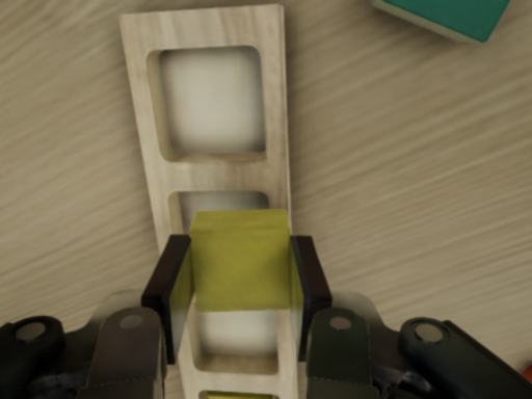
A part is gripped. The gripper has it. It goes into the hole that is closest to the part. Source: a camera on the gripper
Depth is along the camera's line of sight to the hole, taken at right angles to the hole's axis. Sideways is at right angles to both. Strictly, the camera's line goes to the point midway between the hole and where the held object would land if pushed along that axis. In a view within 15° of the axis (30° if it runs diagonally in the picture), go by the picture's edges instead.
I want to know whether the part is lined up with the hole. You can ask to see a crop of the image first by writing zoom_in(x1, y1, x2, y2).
zoom_in(110, 139, 370, 399)
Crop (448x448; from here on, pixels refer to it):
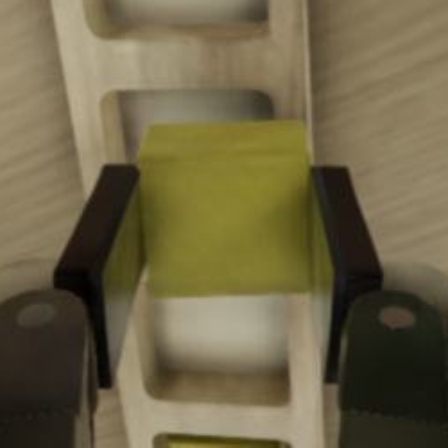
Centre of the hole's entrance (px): [192, 170]
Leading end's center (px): [229, 188]
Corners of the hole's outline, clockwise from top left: [96, 90], [273, 89], [281, 245], [120, 240]
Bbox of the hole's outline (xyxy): [96, 89, 281, 245]
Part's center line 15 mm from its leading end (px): [226, 226]
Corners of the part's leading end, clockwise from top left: [147, 122], [304, 117], [305, 248], [160, 253]
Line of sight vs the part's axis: 28.4°
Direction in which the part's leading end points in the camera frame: [-0.02, -0.36, 0.93]
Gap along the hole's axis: 12 mm
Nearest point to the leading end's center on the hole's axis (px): [179, 195]
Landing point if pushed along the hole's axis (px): [238, 162]
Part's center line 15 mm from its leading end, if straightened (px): [215, 226]
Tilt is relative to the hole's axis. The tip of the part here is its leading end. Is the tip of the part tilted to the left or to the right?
The tip is tilted to the left.
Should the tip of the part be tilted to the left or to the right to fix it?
The tip should be tilted to the right.
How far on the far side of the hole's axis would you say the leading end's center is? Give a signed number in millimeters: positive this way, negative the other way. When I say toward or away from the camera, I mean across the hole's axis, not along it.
-6
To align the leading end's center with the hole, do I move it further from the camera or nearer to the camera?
Further
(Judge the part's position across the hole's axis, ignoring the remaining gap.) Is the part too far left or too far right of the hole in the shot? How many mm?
Right, 9 mm
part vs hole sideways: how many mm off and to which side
9 mm, right
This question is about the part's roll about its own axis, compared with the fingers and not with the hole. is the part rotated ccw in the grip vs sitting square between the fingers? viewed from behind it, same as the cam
yes
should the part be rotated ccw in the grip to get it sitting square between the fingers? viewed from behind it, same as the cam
no
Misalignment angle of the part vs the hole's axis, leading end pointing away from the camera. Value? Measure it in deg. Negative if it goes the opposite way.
3.9
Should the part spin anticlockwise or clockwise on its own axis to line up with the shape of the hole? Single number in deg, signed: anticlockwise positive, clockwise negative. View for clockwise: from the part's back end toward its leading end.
1.3
